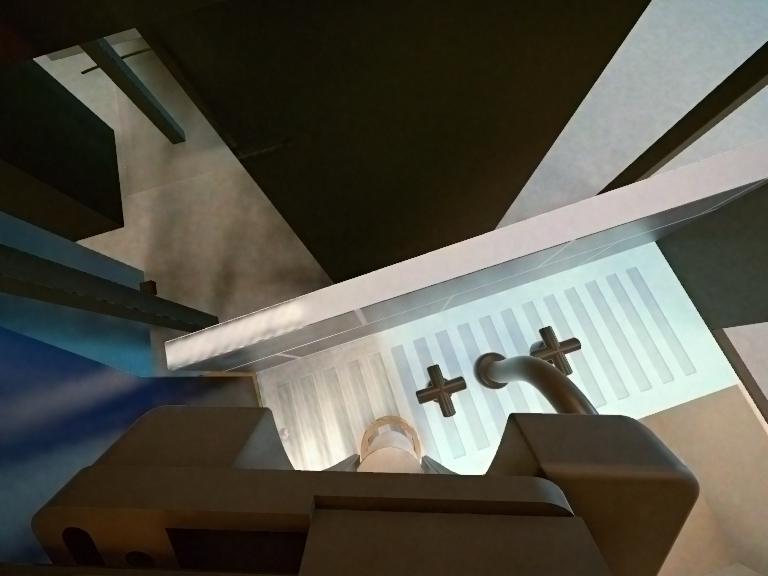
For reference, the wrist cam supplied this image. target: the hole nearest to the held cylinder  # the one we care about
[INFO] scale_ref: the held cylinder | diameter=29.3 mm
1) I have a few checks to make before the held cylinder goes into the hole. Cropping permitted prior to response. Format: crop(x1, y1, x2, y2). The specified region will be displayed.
crop(350, 400, 470, 520)
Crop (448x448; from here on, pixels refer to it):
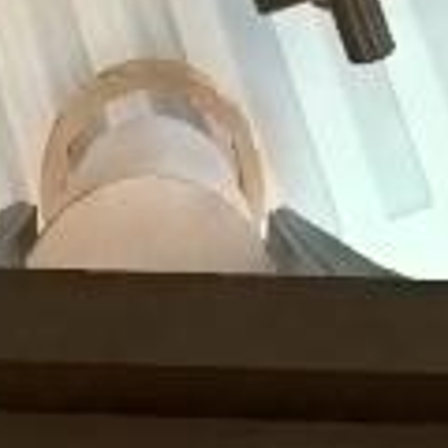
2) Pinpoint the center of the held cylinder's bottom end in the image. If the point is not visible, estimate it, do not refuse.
(153, 207)
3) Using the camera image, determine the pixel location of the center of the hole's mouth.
(151, 188)
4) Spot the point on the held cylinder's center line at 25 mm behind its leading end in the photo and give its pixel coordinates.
(153, 231)
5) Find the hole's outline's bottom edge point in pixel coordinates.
(152, 291)
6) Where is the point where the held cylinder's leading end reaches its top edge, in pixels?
(153, 115)
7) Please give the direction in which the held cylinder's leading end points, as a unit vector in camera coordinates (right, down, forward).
[0.02, 0.35, 0.94]
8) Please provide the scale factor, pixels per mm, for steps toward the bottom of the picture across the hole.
6.2
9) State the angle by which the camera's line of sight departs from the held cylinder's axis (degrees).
7
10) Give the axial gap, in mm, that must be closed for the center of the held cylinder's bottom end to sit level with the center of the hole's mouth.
Can't tell exactly when looking along the axis: about 2 to 26 mm. A side view would settle it.
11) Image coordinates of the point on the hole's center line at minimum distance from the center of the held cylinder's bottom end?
(151, 196)
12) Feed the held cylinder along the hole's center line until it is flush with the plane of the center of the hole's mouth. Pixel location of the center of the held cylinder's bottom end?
(154, 199)
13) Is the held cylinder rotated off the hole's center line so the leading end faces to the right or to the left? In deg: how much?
0°
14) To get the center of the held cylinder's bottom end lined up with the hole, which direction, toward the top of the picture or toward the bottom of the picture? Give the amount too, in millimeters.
1.7 mm up
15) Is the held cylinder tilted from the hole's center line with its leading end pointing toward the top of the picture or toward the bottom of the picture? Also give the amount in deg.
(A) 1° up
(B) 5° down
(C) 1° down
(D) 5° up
B
